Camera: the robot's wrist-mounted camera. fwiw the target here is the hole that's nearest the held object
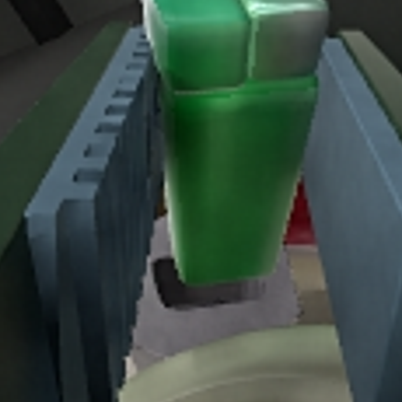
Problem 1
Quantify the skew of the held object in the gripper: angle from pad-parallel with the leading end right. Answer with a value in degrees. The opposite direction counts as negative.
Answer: -1
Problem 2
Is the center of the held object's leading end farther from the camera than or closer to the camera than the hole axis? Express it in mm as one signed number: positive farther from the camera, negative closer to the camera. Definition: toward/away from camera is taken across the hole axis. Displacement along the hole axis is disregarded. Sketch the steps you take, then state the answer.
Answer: Leading end at (223, 264), hole at (208, 278)
Gap along the axis ≈ 3.6 mm
Pushed straight in, it lands at (222, 270)
Its miss has a component of 8.5 px farther from the camera
Scale that way ≈ 4.09 px/mm
Offset = 8.5 / 4.09 = 2.1 mm
So: 2.1
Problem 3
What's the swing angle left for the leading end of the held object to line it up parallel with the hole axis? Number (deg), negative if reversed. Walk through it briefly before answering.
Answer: Leading end at (223, 264)
50 mm back along its center line: (236, 135)
If it were straight, that would be at (232, 137)
The difference has a component of 4.1 px right
At about 6.49 px/mm, that's 4.1 / 6.49 = 0.6 mm
Its back end leans asin(0.6 / 50) = 1° that way, so its leading end points left
So: -1
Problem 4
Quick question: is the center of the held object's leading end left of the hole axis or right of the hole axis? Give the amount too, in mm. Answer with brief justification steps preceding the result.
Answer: Leading end at (223, 264), hole at (208, 278)
Gap along the axis ≈ 3.6 mm
Pushed straight in, it lands at (222, 270)
Its miss has a component of 14.4 px right
Scale that way ≈ 4.3 px/mm
Offset = 14.4 / 4.3 = 3.3 mm
So: 3.3 mm right
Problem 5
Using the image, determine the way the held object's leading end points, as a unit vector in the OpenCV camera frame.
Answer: [-0.06, 0.56, 0.83]
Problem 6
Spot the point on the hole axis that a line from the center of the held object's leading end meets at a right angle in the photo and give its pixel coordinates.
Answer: (208, 272)
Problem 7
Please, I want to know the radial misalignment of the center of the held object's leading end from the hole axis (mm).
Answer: 3.9
